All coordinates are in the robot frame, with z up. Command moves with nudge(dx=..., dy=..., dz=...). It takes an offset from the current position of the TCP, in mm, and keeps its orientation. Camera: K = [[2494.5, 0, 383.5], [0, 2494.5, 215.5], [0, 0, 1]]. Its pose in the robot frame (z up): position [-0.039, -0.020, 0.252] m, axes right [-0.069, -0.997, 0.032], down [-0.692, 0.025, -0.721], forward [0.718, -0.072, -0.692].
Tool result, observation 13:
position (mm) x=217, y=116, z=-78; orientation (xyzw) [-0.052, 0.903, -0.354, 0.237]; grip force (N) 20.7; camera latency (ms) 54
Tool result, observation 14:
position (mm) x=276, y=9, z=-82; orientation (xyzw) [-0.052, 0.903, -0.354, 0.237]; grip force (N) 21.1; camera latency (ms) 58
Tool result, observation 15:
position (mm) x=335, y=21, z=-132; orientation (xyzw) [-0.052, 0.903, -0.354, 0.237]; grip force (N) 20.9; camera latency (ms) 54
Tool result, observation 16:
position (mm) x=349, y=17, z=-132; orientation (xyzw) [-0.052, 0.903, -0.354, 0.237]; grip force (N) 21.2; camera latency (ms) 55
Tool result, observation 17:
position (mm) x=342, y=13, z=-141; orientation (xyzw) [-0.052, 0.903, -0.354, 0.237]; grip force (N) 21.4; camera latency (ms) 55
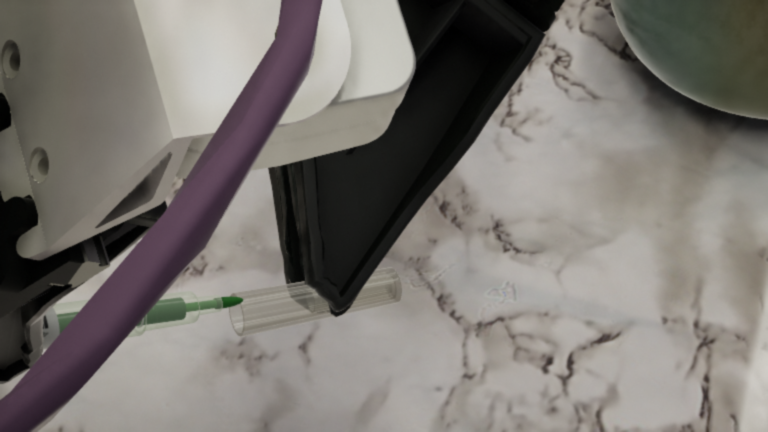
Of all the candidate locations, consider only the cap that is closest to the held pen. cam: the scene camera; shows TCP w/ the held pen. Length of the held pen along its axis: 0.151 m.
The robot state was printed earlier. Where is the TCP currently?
x=342, y=13, z=-141
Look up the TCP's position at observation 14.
x=276, y=9, z=-82
